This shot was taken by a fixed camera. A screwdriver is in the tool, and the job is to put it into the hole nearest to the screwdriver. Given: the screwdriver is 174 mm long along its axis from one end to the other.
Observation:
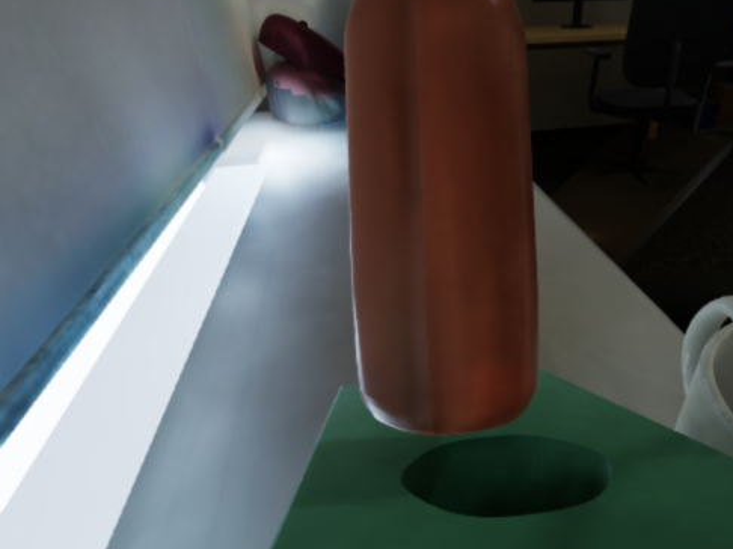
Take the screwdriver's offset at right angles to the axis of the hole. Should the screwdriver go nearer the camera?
Yes

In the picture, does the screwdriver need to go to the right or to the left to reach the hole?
It needs to go to the right.

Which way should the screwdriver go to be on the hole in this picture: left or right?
right

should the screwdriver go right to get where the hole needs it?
yes

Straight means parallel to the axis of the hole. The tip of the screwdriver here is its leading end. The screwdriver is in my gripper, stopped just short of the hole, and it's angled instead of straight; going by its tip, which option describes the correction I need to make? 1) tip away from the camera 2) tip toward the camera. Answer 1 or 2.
2
